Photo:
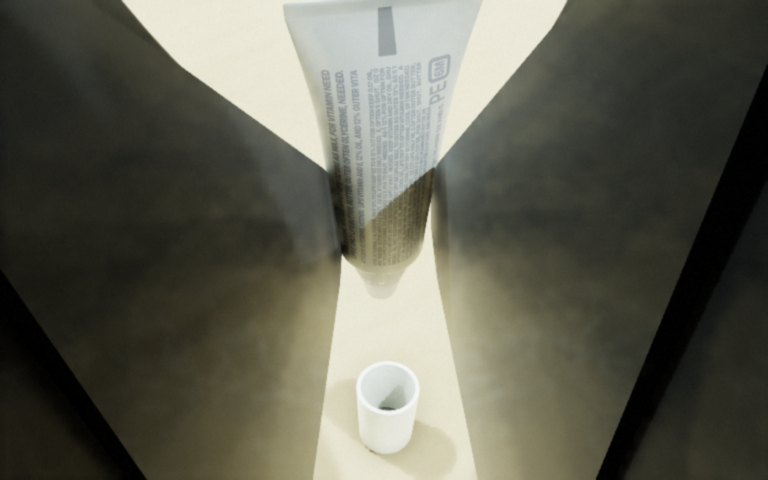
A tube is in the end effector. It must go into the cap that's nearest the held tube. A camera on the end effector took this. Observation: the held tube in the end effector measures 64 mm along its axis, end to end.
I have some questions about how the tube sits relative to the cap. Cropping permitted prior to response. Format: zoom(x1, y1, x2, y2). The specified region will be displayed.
zoom(230, 40, 650, 460)
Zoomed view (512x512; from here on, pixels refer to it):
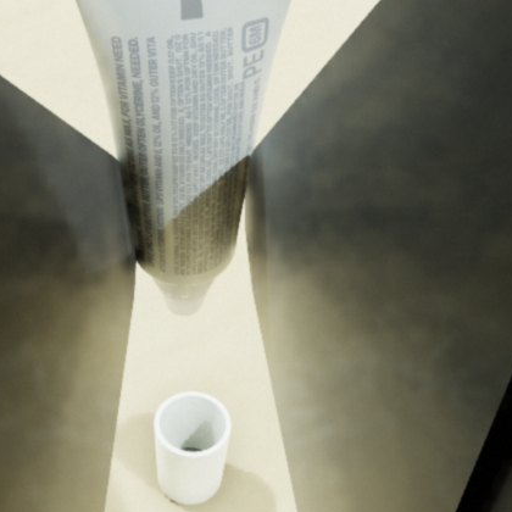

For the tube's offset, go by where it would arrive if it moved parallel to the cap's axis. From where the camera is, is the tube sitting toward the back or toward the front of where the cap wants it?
back

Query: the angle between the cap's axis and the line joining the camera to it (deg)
35.1

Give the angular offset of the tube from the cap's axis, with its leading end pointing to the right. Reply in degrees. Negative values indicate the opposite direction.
+0.9

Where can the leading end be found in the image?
(183, 300)

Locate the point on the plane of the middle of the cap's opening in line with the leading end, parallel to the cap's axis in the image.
(178, 410)

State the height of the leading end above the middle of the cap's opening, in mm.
30.7

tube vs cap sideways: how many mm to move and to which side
3.0 mm, right

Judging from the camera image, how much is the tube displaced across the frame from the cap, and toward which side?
3.0 mm toward the left

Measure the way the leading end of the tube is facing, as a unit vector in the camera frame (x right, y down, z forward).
[-0.01, 0.61, 0.79]

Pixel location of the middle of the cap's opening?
(192, 422)

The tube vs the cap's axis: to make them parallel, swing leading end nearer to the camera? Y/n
Yes

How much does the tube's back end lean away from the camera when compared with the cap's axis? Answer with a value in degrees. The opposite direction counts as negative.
-11.7

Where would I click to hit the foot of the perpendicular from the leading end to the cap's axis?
(200, 313)
